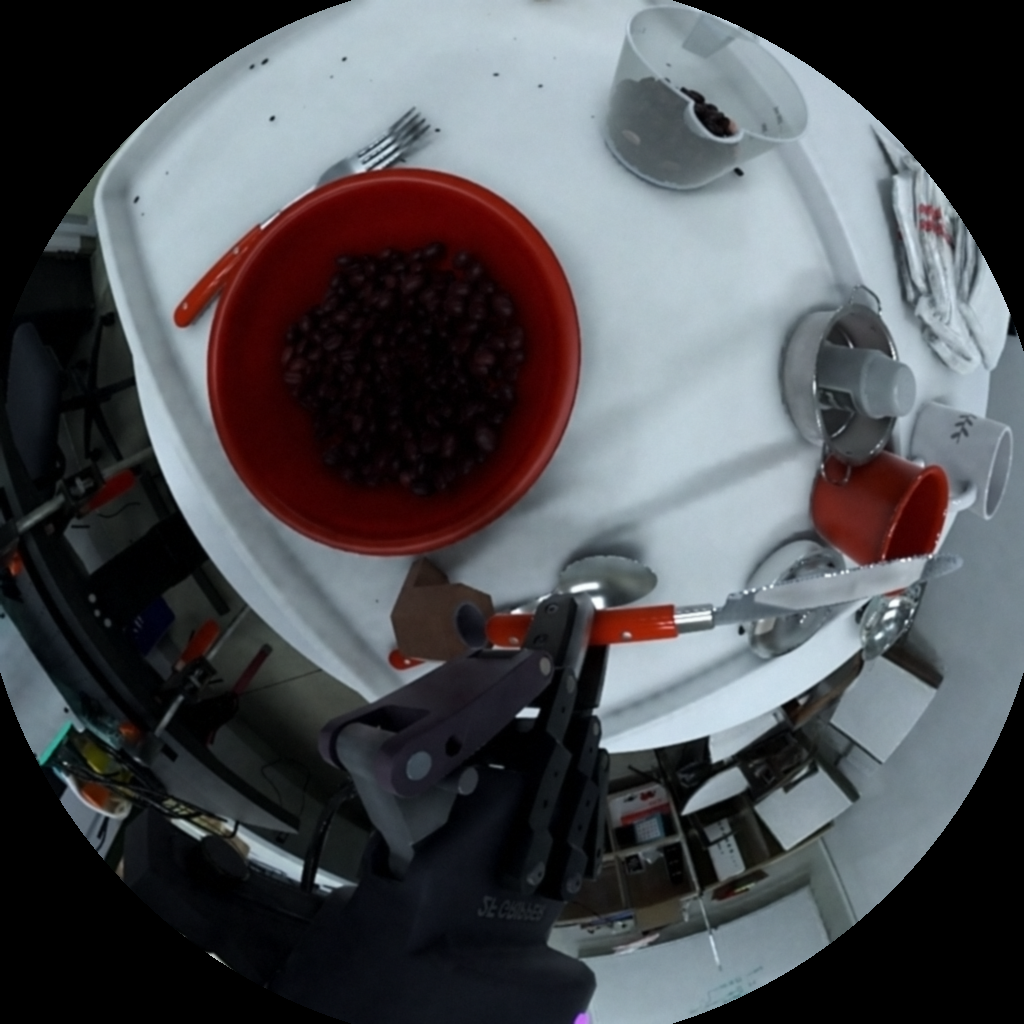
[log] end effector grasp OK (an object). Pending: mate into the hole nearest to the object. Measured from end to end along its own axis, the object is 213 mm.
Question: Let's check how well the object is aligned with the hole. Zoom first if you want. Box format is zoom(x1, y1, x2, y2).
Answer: zoom(410, 460, 660, 710)
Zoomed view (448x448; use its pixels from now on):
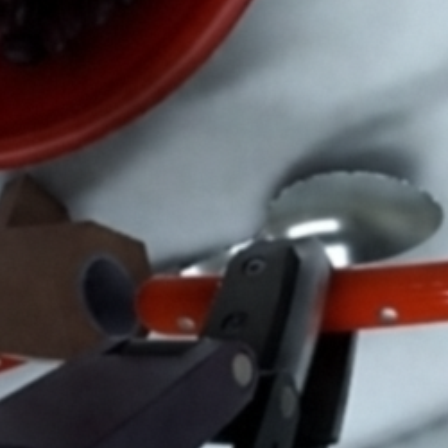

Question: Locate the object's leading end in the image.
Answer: (140, 307)

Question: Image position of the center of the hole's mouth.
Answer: (111, 298)

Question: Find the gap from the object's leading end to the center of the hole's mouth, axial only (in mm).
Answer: 2.6

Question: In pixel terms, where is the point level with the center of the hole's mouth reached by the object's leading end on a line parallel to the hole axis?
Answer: (133, 307)

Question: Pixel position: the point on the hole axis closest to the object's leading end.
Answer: (118, 298)

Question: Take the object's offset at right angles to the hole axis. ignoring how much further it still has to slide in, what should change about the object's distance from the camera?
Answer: make it closer

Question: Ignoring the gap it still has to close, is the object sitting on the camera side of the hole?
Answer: No

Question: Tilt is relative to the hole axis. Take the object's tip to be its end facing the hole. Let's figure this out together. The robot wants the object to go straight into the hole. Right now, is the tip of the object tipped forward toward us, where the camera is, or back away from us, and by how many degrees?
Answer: Forward toward us, 4 degrees.

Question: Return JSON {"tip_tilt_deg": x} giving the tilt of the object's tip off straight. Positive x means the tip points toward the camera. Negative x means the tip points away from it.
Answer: {"tip_tilt_deg": 4}

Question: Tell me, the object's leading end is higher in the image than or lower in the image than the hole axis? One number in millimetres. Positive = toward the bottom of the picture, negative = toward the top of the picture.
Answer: 2.3

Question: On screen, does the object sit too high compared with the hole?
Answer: No
